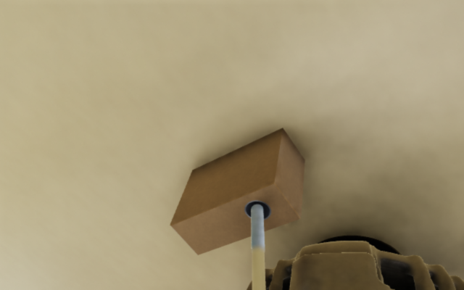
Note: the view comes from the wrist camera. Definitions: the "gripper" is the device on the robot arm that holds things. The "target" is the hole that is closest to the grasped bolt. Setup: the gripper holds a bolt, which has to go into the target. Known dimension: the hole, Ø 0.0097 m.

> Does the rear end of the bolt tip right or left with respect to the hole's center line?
right
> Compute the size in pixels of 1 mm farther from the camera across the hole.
1.8
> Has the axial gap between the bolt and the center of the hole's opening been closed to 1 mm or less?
yes
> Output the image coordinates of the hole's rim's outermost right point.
(269,213)
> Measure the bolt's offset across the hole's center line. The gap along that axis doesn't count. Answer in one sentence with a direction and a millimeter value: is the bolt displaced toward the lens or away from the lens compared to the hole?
It is displaced 2.1 mm toward the lens.
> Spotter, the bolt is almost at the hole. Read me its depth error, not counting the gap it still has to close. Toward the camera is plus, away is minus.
+2.1 mm
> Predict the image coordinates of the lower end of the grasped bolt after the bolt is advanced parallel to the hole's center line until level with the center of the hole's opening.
(257,206)
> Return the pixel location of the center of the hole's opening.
(257,210)
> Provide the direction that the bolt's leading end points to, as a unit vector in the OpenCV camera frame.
[0.04, -0.49, 0.87]
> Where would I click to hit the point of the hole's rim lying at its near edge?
(259,201)
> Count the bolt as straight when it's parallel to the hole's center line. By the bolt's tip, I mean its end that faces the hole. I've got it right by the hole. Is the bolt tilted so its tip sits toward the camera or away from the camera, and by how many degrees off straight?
Tip away from the camera, 6°
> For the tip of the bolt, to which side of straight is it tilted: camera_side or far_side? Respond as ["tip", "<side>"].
["tip", "far_side"]
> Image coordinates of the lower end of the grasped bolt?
(257,207)
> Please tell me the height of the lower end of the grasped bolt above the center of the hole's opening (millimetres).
0.8 mm
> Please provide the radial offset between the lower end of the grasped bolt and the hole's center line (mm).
2.1 mm
